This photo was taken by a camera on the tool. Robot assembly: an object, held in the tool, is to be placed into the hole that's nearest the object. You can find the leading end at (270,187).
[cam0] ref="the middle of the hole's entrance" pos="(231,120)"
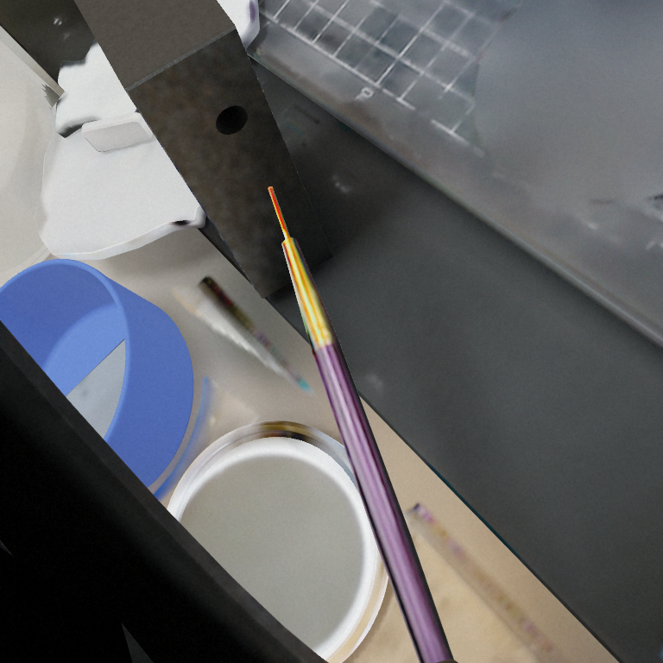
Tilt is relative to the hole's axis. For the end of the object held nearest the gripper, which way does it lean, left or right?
left
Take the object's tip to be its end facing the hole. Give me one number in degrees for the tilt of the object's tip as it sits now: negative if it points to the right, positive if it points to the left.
-12°
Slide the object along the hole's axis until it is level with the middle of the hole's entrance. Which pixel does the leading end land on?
(242,146)
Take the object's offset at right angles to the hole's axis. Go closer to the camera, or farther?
Closer.
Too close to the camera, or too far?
Too far.
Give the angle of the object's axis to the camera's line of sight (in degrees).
59°
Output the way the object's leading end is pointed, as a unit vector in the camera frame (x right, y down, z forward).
[-0.32, -0.89, 0.34]
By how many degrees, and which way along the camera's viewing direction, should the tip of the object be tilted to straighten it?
8° away from the camera
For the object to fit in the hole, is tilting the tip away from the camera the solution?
Yes
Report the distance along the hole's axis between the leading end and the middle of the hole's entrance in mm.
14 mm
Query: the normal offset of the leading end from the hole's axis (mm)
8 mm
